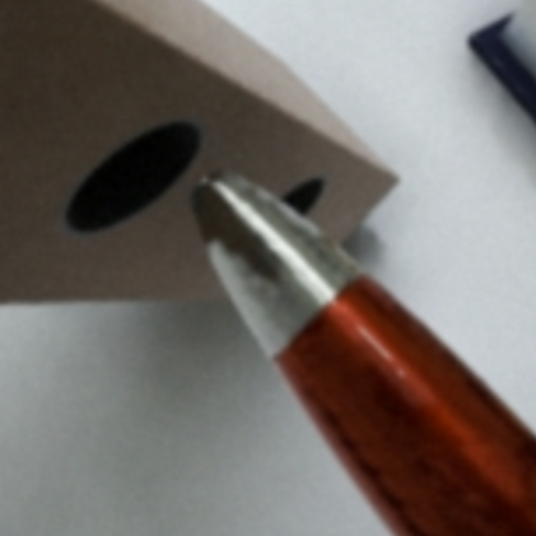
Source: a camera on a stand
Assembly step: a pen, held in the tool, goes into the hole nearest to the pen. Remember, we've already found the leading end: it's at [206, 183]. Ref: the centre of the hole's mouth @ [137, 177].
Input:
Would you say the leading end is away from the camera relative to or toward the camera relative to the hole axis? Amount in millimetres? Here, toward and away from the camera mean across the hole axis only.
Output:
toward, 1.0 mm
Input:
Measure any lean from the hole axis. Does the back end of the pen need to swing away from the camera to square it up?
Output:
No
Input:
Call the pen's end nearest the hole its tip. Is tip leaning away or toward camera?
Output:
toward
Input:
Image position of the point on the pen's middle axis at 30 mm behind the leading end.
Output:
[444, 455]
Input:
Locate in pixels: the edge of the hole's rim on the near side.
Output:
[113, 153]
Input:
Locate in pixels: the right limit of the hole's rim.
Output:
[198, 128]
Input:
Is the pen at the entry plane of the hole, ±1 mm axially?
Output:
no
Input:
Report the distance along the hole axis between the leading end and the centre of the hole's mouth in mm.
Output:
5.0 mm
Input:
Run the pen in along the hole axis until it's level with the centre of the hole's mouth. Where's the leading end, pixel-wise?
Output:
[171, 144]
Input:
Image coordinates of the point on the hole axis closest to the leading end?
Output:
[172, 217]
